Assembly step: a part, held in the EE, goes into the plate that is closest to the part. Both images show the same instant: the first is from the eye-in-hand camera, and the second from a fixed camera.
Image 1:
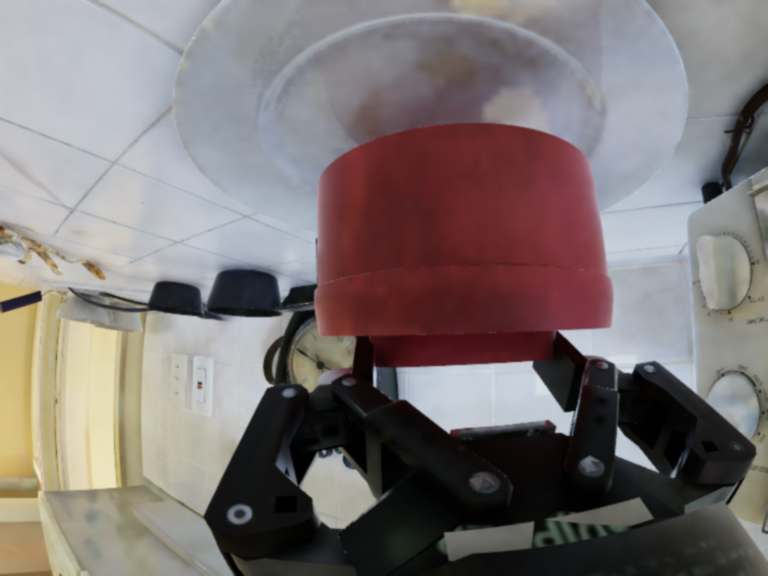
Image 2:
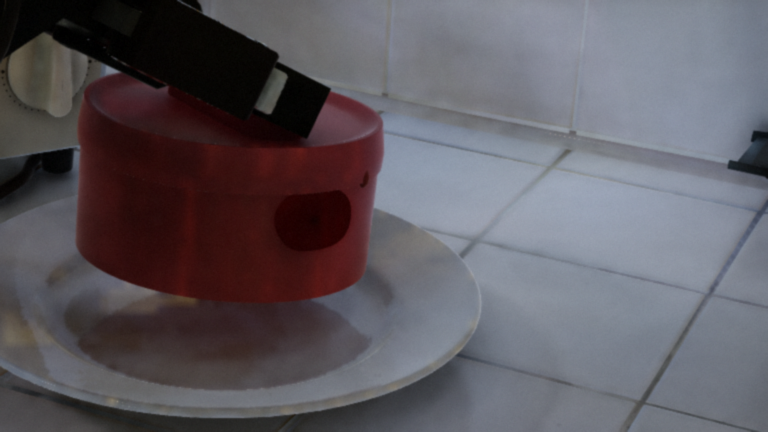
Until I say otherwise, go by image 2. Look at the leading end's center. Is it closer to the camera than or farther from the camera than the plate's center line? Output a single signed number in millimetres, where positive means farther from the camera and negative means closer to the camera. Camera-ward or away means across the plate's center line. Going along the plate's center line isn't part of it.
+13.4
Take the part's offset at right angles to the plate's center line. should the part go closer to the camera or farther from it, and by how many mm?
closer to the camera, 13.4 mm
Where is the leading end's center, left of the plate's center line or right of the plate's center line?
right
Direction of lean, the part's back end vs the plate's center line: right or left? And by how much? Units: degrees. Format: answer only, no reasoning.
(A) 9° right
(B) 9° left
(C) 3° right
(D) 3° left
C
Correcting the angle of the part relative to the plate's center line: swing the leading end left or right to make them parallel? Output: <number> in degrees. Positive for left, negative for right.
-3
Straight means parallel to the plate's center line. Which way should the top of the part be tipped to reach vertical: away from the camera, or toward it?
toward
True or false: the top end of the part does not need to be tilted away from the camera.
True
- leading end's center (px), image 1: [455, 190]
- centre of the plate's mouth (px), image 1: [433, 165]
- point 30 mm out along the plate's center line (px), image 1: [434, 231]
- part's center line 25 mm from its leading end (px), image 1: [458, 246]
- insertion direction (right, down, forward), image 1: [0.02, -0.98, 0.21]
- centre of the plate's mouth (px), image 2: [216, 280]
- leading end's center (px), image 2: [222, 250]
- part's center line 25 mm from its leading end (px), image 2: [228, 192]
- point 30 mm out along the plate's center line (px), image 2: [218, 212]
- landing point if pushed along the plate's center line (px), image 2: [222, 266]
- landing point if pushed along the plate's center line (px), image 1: [454, 176]
